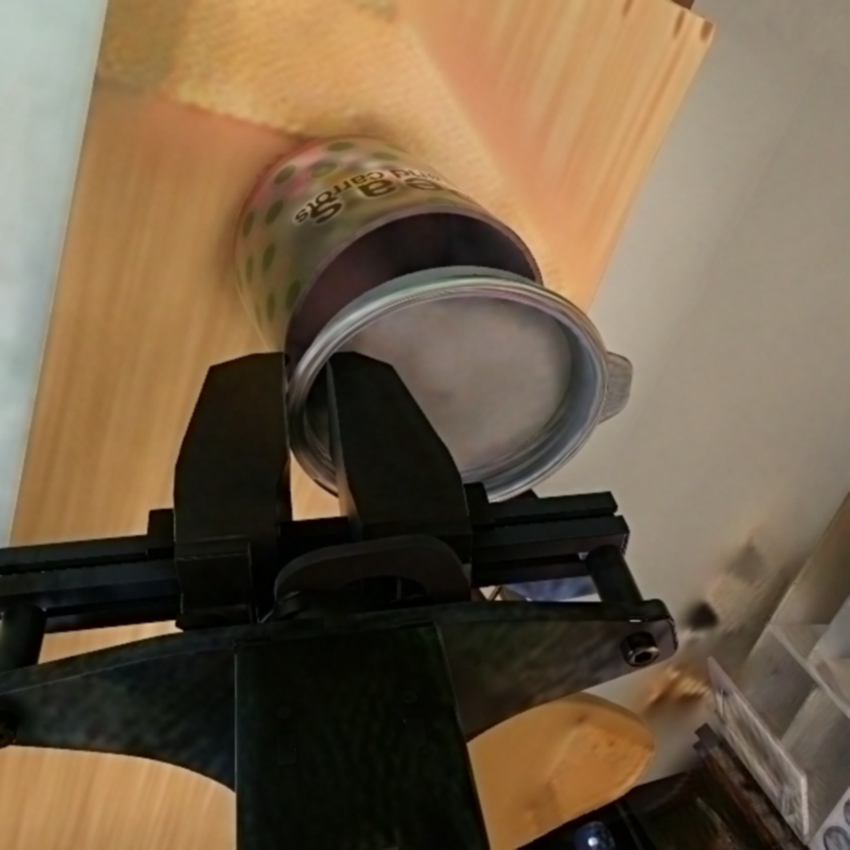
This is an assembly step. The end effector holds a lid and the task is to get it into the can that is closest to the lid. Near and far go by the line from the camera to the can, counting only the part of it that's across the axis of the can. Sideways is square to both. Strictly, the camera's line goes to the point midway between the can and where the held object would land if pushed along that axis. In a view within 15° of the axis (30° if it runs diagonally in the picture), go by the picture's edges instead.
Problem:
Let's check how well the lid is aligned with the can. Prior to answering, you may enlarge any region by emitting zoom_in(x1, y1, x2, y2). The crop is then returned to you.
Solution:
zoom_in(110, 150, 630, 670)
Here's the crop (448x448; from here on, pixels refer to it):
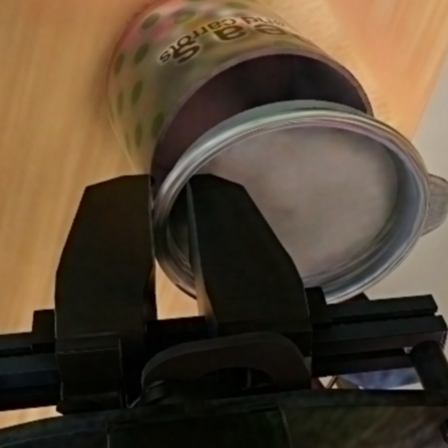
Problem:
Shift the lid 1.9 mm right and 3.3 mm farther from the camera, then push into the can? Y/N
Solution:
No. Swing the lid's back end 17.0° right and 3.8° closer to the camera, pivoting on its leading end. Then make that move, and push it straight in.
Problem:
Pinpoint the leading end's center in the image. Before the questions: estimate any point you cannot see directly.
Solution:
(287, 200)
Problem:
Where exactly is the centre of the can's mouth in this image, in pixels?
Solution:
(268, 165)
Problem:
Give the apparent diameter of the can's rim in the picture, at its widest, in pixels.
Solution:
230 px
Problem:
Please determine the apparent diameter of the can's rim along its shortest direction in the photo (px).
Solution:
188 px
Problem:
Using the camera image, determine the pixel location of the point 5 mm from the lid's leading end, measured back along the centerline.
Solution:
(290, 215)
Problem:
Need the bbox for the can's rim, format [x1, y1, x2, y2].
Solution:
[157, 55, 370, 262]
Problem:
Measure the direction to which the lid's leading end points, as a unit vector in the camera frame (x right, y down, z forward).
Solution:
[-0.16, -0.72, 0.68]
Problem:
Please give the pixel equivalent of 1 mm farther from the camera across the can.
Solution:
3.2
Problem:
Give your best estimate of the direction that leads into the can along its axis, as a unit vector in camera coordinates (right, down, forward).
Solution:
[-0.37, -0.52, 0.77]
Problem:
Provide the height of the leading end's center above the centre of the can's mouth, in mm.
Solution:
20.7 mm
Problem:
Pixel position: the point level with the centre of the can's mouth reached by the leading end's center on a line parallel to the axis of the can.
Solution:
(256, 161)
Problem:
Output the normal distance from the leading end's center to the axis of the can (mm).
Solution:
3.8 mm
